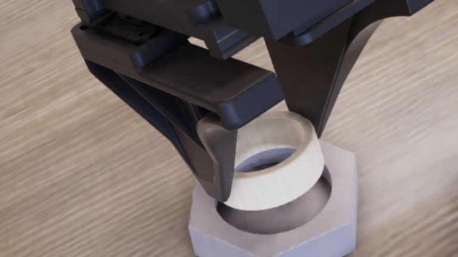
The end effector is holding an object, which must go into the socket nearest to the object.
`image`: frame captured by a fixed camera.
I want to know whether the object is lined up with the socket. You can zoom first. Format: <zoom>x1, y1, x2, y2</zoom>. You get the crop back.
<zoom>160, 17, 400, 257</zoom>
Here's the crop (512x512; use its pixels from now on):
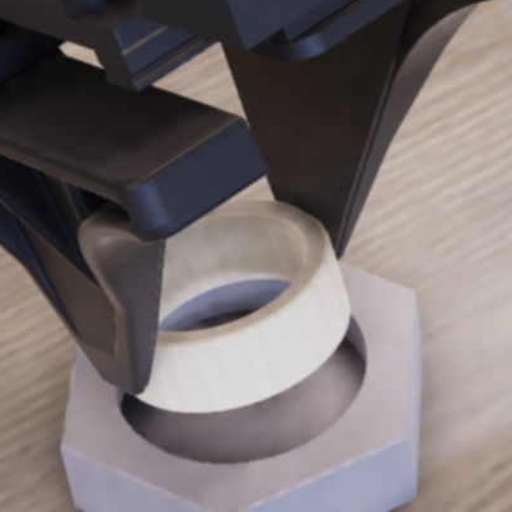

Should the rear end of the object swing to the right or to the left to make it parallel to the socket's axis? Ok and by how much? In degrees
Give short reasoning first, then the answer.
Bottom at [234, 336]
10 mm back along its center line: [219, 291]
If it were straight, that would be at [226, 297]
The difference has a component of 6.5 px to the left
At about 5.76 px/mm, that's 6.5 / 5.76 = 1.1 mm
Its rear end leans asin(1.1 / 10) = 6° that way, so its bottom points to the right
Final answer: 6° right

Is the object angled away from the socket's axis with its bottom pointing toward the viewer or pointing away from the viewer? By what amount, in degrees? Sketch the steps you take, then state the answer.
Bottom at [234, 336]
10 mm back along its center line: [219, 291]
If it were straight, that would be at [226, 297]
The difference has a component of 7.8 px away from the viewer
At about 4.08 px/mm, that's 7.8 / 4.08 = 1.9 mm
Its rear end leans asin(1.9 / 10) = 11° that way, so its bottom points toward the viewer
Final answer: 11° toward

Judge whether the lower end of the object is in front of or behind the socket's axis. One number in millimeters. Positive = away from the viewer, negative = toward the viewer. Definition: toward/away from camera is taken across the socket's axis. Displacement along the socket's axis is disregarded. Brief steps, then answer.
Bottom at [234, 336], socket at [239, 366]
Gap along the axis ≈ 7.8 mm
Pushed straight in, it lands at [239, 366]
Its miss has a component of 0.1 px away from the viewer
Scale that way ≈ 4.09 px/mm
Offset = 0.1 / 4.09 = 0.0 mm
Final answer: 0.0
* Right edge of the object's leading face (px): [350, 303]
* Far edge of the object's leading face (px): [224, 270]
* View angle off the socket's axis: 44°
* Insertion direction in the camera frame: [0.15, 0.71, 0.69]
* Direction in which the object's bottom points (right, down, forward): [0.28, 0.80, 0.54]
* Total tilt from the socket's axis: 13°
